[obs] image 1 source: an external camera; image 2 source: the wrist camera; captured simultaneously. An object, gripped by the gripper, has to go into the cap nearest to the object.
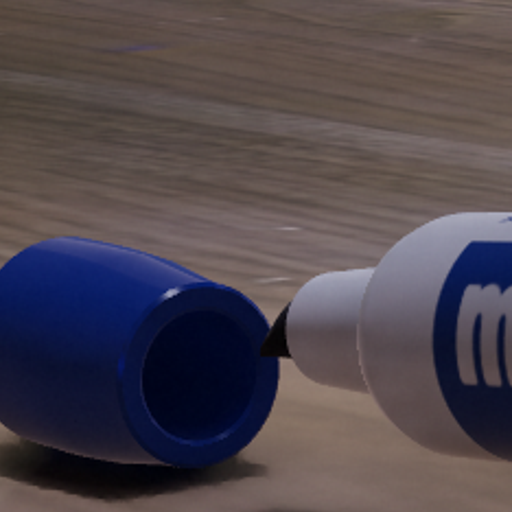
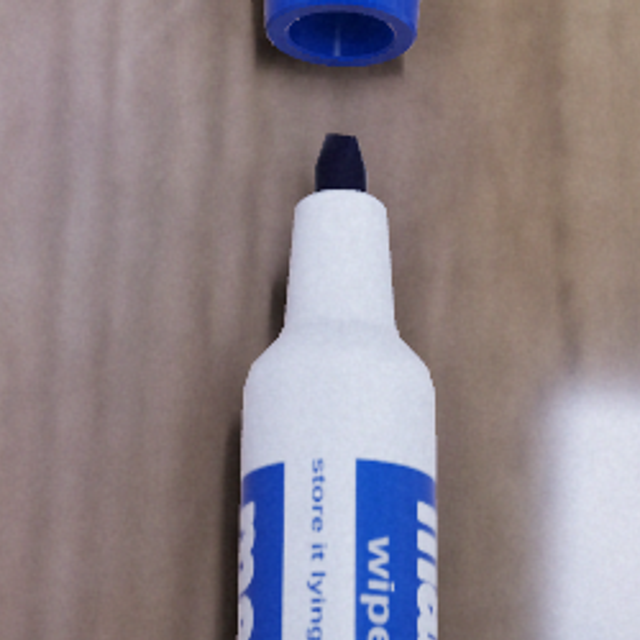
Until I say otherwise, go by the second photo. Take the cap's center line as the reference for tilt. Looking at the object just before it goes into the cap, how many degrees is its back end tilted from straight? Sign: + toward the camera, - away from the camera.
+5°

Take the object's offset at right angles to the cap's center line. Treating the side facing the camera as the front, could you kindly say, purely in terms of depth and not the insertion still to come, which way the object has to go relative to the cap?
Toward the back
